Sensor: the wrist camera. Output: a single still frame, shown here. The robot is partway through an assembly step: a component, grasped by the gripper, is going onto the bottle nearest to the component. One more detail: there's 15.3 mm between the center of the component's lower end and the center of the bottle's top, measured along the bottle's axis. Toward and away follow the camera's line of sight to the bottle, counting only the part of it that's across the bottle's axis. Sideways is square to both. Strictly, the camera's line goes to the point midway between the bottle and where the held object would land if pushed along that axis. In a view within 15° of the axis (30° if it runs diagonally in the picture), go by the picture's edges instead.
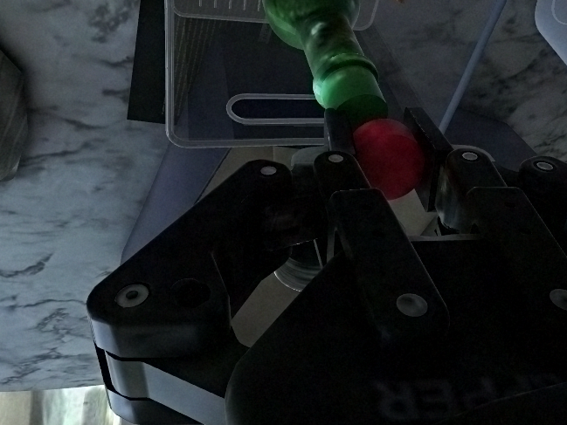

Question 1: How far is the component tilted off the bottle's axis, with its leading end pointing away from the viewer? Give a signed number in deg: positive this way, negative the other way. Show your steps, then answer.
If it were straight, the component would be seen about 49° from end-on
It's seen about 30° from end-on
Its rear end leans 49 - 30 = 19° toward the viewer, so its leading end points away from the viewer
=> 19

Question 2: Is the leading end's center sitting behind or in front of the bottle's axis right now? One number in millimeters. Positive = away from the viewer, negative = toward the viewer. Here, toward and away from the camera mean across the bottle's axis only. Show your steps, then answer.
Leading end at (380, 150), bottle at (360, 117)
Gap along the axis ≈ 15.3 mm
Pushed straight on, it lands at (367, 121)
Its miss has a component of 6.0 px away from the viewer
Scale that way ≈ 1.96 px/mm
Offset = 6.0 / 1.96 = 3.1 mm
=> 3.1
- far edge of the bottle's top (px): (368, 136)
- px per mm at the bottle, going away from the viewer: 2.0
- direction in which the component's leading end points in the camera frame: [-0.10, -0.42, 0.90]
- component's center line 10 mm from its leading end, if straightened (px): (389, 171)
